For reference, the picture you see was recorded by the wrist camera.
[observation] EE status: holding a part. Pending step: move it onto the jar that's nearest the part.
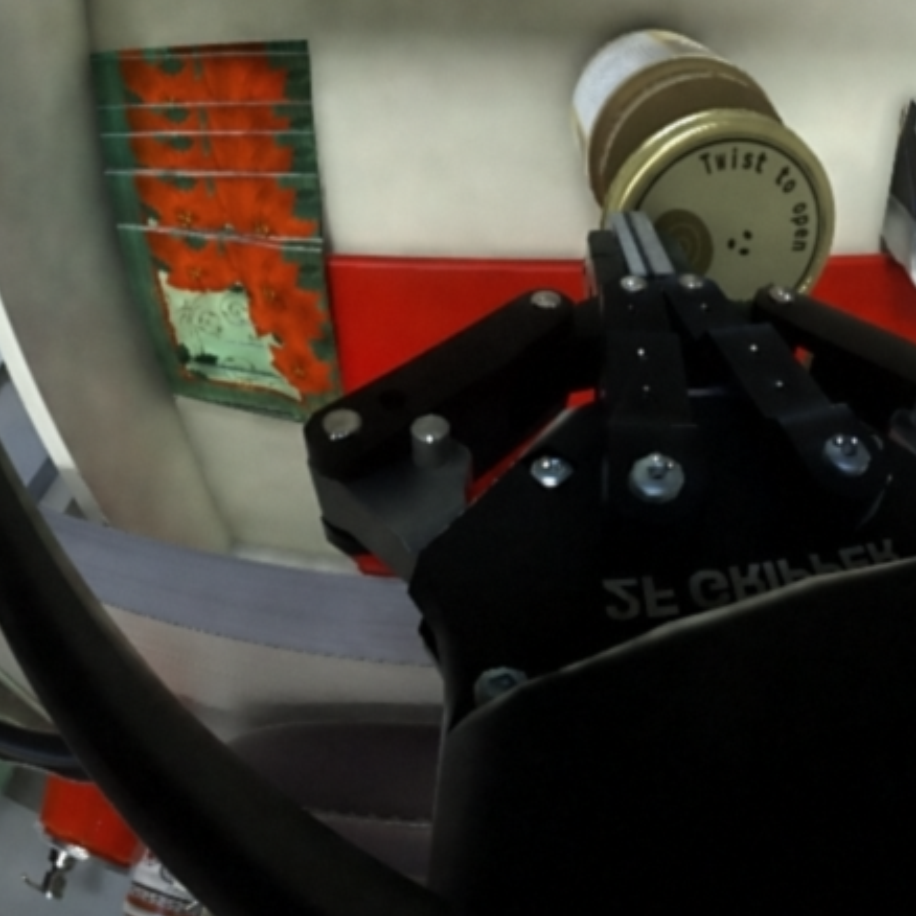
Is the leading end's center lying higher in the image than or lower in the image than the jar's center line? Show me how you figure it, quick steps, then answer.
Leading end at [718, 230], jar at [702, 175]
Gap along the axis ≈ 27.4 mm
Pushed straight on, it lands at [694, 194]
Its miss has a component of 19.8 px toward the bottom of the picture
Scale that way ≈ 2.81 px/mm
Offset = 19.8 / 2.81 = 7.0 mm
Answer: lower
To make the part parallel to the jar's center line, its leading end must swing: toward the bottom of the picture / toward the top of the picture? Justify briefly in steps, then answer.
Leading end at [718, 230]
10 mm back along its center line: [730, 243]
If it were straight, that would be at [729, 246]
The difference has a component of 3.0 px toward the top of the picture
At about 3.2 px/mm, that's 3.0 / 3.2 = 0.9 mm
Its tail end leans asin(0.9 / 10) = 5° that way, so its leading end points toward the bottom of the picture
Answer: up
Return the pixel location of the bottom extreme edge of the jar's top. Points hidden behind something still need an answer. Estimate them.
[689, 263]
